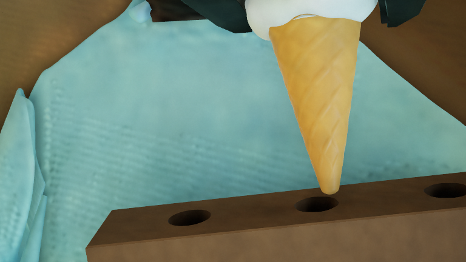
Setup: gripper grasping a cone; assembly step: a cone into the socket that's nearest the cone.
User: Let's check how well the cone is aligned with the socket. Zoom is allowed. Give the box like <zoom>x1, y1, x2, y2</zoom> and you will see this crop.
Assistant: <zoom>236, 0, 466, 230</zoom>
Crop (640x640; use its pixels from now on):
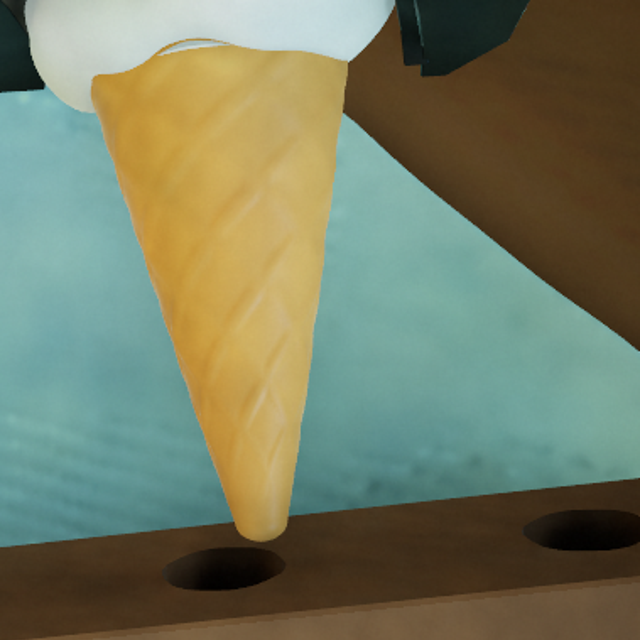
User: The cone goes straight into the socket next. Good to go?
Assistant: Not yet. Tilt the cone's back end 15° closer to the camera, pivoting on its leading end. Shift the cone 4.8 mm left and 2.0 mm farther from the camera. Then push it straight in.
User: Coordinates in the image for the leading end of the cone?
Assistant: (263, 541)
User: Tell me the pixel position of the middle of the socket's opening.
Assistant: (223, 568)
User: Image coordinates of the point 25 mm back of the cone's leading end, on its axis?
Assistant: (241, 321)
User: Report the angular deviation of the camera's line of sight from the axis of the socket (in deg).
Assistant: 70
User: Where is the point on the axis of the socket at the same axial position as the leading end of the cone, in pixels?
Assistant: (220, 539)
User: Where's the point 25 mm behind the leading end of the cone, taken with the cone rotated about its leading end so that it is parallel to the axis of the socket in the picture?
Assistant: (241, 326)
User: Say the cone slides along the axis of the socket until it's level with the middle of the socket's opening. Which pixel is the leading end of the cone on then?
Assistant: (266, 570)
